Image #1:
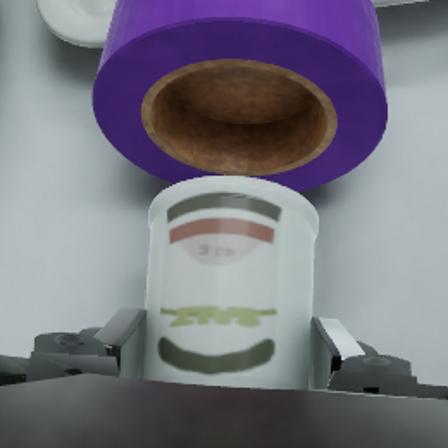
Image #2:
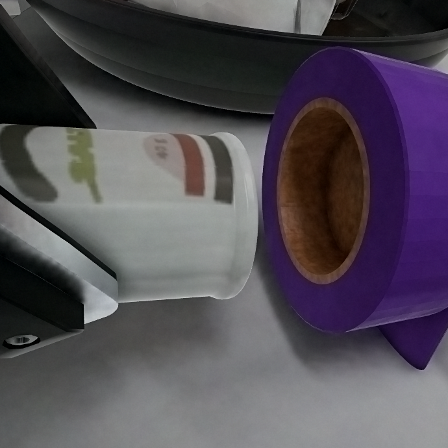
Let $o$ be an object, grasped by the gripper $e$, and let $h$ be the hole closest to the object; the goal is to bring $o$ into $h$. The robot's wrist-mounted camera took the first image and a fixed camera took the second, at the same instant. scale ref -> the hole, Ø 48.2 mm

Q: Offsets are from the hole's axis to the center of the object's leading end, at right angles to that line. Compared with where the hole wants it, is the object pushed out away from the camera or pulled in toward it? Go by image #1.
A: Pushed out
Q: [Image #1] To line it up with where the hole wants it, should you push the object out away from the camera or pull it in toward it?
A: Pull in
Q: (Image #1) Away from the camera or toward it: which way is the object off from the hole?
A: away
